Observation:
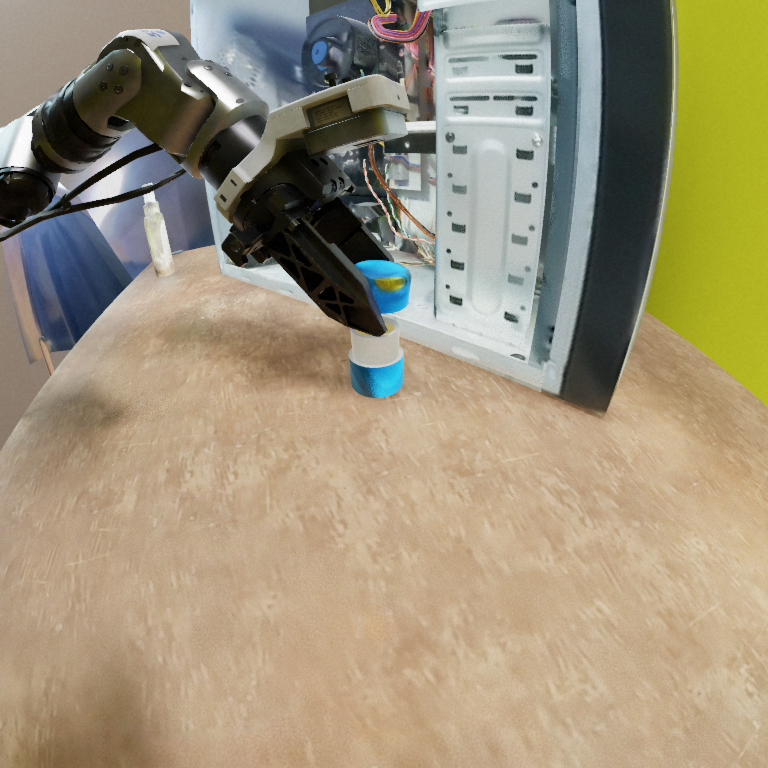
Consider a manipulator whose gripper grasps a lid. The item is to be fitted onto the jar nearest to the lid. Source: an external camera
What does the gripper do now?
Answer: Tilt the lid's upper end 7° left and 2° away from the camera, pivoting on its lower end. Shift the lid 2.8 mm left and 8.8 mm toward the camera. Then slide it straight on.
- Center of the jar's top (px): (374, 326)
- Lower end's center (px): (378, 300)
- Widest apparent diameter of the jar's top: 49 px
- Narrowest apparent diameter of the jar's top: 22 px
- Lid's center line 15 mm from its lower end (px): (380, 275)
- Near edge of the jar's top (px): (375, 338)
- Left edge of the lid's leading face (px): (348, 299)
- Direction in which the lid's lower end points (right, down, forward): [-0.09, 0.79, 0.61]
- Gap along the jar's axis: 11.7 mm
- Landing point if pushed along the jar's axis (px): (379, 319)
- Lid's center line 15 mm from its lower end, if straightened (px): (377, 275)
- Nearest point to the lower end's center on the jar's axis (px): (373, 307)
